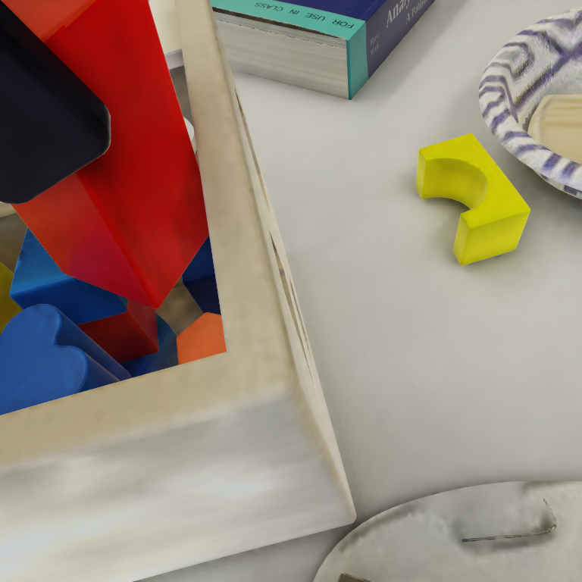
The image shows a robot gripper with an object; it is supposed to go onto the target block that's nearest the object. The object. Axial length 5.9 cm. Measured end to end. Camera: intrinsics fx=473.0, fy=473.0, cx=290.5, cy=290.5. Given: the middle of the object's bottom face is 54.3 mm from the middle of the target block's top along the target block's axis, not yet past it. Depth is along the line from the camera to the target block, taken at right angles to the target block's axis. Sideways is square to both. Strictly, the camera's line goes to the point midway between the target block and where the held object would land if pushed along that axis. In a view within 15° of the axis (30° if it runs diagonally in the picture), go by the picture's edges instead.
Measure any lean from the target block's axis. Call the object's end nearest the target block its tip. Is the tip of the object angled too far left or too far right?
Too far left
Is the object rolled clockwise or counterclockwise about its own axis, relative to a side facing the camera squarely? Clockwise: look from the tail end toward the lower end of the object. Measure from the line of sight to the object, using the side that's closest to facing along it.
Counterclockwise
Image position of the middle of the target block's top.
[210, 344]
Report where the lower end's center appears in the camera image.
[142, 248]
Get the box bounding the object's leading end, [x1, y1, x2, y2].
[61, 196, 220, 312]
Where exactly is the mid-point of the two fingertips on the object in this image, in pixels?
[79, 90]
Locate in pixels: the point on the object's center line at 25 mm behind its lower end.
[102, 172]
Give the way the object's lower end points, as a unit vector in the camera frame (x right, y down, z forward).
[0.08, 0.56, 0.82]
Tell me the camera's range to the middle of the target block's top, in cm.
16.8 cm
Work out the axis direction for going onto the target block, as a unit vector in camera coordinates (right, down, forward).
[0.18, 0.53, 0.83]
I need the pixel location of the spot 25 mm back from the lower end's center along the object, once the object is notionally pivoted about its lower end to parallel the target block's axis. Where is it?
[90, 176]
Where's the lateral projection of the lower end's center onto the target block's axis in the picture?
[142, 249]
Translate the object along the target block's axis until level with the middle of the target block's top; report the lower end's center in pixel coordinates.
[210, 343]
